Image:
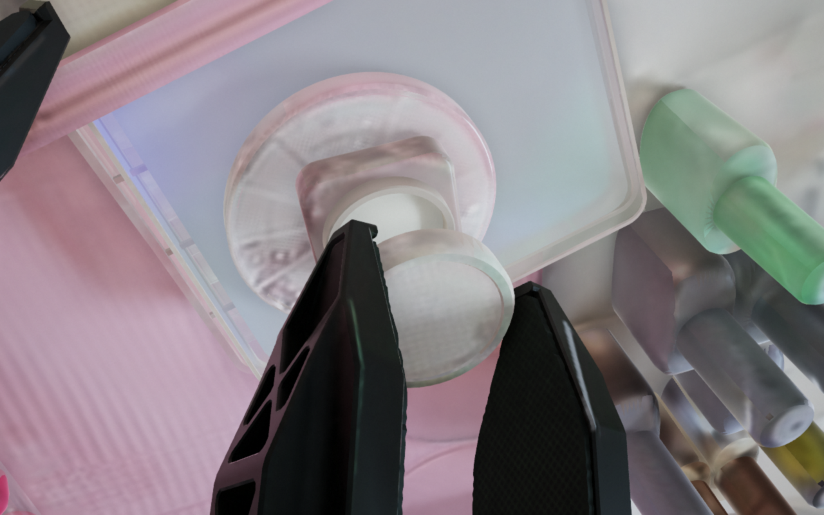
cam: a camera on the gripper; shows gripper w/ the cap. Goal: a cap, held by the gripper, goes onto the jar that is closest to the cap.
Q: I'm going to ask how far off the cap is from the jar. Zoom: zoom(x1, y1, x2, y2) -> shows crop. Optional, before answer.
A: zoom(200, 70, 540, 410)
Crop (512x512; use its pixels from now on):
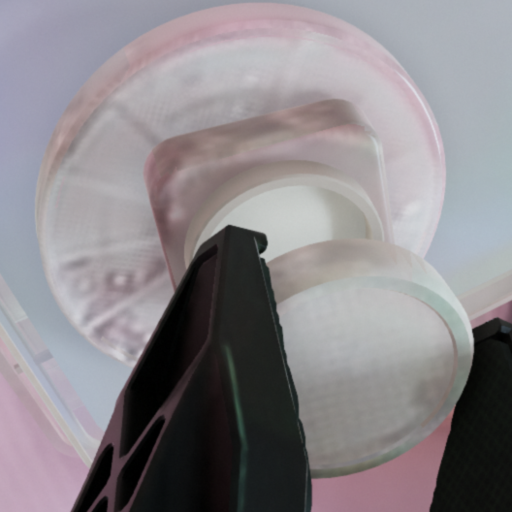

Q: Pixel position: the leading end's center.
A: [329, 348]

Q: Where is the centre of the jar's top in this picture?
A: [290, 258]

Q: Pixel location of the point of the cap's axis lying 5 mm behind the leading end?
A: [342, 374]

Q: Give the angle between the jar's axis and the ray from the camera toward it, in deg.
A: 37.9°

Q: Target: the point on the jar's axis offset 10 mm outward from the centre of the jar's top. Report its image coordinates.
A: [311, 303]

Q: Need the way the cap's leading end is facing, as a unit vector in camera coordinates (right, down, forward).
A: [-0.28, -0.55, 0.79]

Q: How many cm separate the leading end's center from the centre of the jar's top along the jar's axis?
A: 2.11 cm

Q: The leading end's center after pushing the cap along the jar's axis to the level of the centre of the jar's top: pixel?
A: [282, 247]

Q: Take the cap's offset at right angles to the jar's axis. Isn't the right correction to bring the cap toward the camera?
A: No

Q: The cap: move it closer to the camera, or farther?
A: Farther
